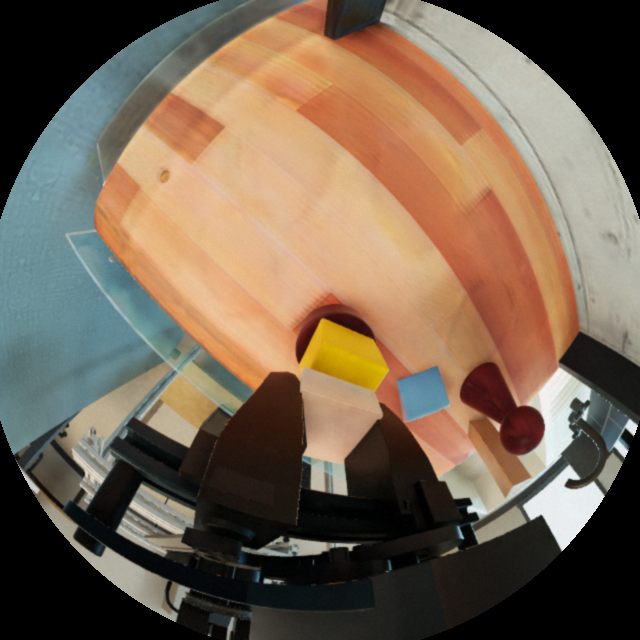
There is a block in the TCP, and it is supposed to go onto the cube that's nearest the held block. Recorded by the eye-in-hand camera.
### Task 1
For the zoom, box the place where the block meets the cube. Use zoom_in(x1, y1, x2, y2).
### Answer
zoom_in(230, 270, 450, 490)
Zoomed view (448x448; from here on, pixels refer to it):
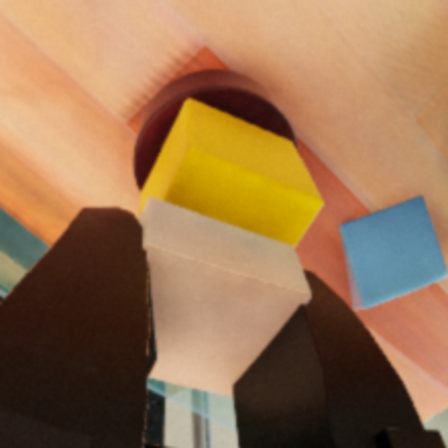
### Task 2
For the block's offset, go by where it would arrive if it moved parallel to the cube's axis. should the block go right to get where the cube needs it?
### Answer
yes
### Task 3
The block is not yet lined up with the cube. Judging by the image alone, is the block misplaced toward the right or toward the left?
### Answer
Toward the left
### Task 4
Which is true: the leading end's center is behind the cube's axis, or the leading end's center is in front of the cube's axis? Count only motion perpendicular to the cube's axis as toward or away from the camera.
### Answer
Behind
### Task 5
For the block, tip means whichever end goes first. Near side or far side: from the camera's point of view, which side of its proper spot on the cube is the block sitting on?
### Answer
Far side
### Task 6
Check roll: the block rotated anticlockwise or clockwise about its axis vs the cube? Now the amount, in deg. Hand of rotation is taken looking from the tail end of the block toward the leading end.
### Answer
Anticlockwise, 0.5 degrees
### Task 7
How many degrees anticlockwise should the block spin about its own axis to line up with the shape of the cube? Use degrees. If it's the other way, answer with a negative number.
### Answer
-0.5
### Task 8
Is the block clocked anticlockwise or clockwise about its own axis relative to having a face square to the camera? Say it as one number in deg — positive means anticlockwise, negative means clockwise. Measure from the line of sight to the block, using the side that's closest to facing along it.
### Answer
-26.9
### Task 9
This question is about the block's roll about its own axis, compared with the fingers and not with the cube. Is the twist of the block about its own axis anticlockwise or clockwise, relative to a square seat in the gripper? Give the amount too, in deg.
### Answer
Anticlockwise, 1.4 degrees
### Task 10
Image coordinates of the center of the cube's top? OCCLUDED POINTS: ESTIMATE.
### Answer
(226, 237)
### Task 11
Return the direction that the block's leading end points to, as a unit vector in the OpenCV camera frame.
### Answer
[-0.02, -0.31, 0.95]
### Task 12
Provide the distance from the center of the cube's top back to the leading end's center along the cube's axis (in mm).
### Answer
5 mm
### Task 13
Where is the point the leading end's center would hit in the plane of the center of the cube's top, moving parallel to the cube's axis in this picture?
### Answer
(191, 263)
